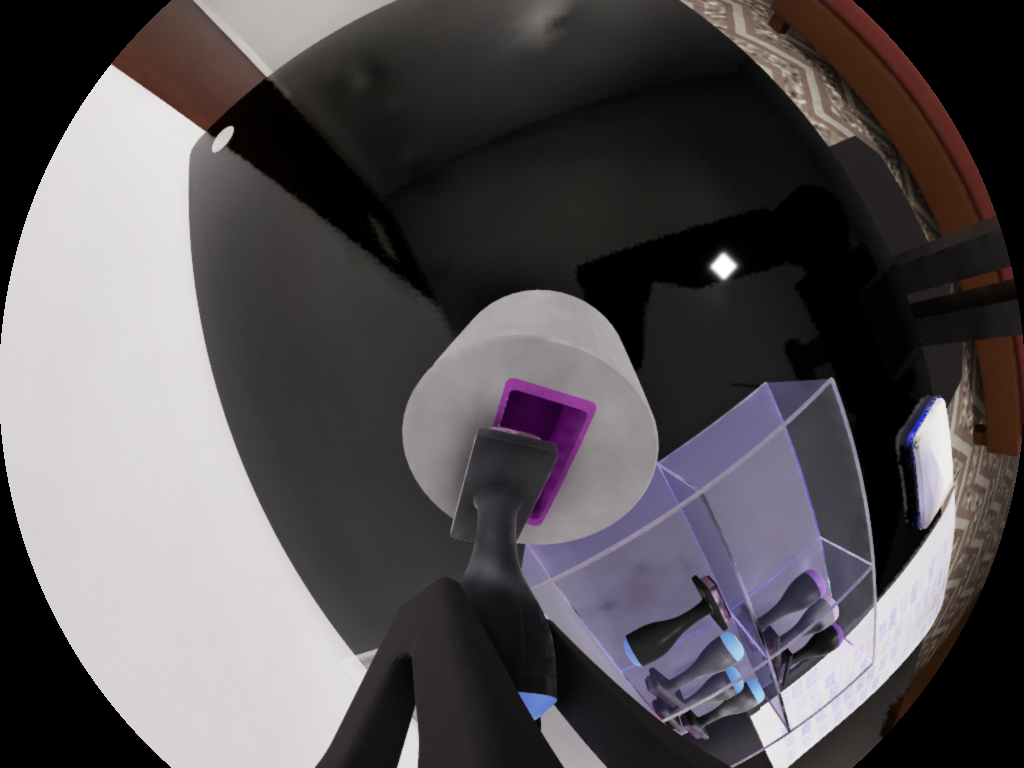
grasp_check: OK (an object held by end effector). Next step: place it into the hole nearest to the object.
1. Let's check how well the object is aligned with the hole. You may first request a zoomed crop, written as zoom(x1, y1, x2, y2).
zoom(350, 348, 770, 768)
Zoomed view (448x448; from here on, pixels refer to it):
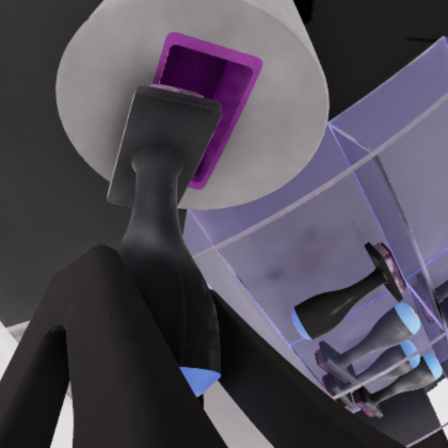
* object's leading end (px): (159, 138)
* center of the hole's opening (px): (188, 123)
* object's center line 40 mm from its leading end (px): (151, 291)
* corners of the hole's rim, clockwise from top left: (171, 42), (255, 68), (201, 183), (134, 164)
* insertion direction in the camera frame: [0.14, -0.43, 0.89]
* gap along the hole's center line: 2.5 mm
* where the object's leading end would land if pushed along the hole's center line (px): (160, 132)
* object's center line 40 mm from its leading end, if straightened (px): (121, 283)
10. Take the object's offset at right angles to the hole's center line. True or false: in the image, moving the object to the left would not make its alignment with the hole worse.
False
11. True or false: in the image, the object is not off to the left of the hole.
False
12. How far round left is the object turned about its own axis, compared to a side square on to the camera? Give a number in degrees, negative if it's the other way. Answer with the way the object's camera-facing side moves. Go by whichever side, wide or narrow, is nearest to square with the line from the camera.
-12
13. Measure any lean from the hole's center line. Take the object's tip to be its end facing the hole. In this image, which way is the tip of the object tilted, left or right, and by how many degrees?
Left, 8 degrees
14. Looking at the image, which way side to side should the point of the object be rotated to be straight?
Right
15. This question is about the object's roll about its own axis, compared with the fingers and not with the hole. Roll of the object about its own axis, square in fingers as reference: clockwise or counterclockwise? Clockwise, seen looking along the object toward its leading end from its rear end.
counterclockwise
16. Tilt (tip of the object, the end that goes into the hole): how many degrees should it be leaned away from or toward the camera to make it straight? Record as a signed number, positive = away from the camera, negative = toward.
2°
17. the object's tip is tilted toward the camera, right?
yes
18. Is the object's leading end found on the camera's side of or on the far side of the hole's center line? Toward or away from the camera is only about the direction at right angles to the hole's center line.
far side
